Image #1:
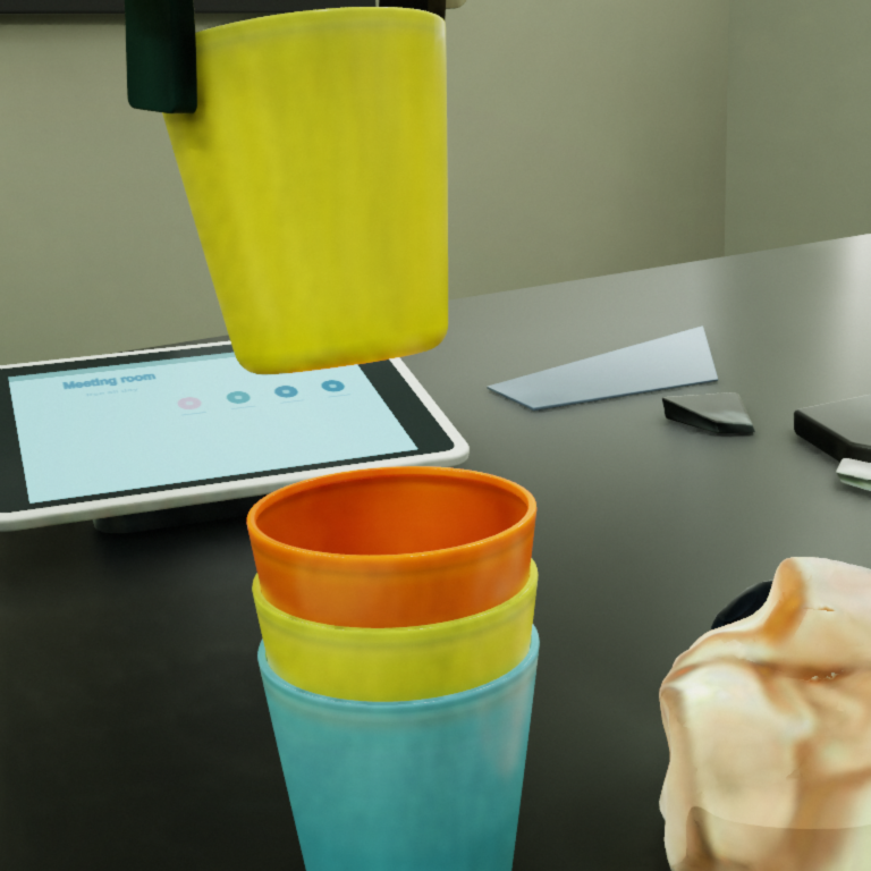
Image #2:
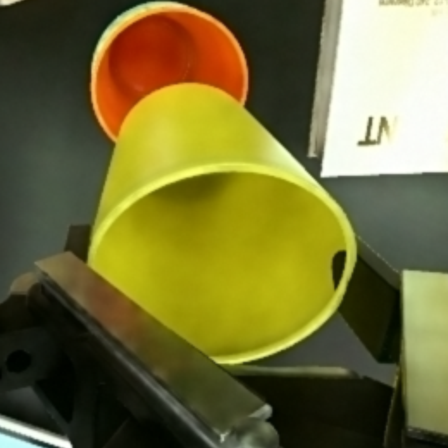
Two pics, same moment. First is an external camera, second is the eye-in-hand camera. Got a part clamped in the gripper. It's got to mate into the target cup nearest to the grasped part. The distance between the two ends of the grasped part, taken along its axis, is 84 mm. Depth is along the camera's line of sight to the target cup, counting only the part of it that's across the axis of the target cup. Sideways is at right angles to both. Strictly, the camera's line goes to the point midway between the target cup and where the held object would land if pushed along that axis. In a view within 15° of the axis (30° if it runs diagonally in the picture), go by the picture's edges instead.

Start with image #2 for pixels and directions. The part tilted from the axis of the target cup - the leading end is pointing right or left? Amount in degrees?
7° right
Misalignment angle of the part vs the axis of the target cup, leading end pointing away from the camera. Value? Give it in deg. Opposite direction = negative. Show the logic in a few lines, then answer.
Leading end at [183, 140]
50 mm back along its center line: [200, 209]
If it were straight, that would be at [207, 187]
The difference has a component of 17.2 px away from the camera
At about 2.62 px/mm, that's 17.2 / 2.62 = 6.6 mm
Its rear end leans asin(6.6 / 50) = 8° that way, so its leading end points toward the camera
So: -8
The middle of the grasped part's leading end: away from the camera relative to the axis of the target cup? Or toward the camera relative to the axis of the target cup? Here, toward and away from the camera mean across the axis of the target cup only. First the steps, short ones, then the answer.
Image #2: leading end at [183, 140], target cup at [169, 88]
Image #1: leading end at [345, 362], target cup at [391, 506]
Let g be the gap along the axis, d the offset away from image #2's camera, and s the offset to the right in image #2
s ≈ -6.2 mm
In image #2 it looks 22.2 mm out along the axis: 0.26 g + 0.96 d + 0.05 s = 22.2
In image #1 it looks 39.4 mm out along the axis: 0.95 g + 0.09 d - 0.3 s = 39.4
Solving: g = 38.3 mm, d = 13.1 mm
So: away
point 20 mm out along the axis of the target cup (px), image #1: [388, 435]
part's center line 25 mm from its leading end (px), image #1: [331, 268]
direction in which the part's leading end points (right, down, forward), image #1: [0.14, 0.98, 0.12]
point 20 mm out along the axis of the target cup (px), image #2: [175, 98]
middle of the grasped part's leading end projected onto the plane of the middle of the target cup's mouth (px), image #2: [170, 116]
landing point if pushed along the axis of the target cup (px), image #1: [353, 497]
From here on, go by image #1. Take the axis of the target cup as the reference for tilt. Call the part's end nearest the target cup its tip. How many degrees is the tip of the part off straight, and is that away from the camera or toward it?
9°, toward the camera
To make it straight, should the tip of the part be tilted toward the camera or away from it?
The tip should be tilted 9° away from the camera.
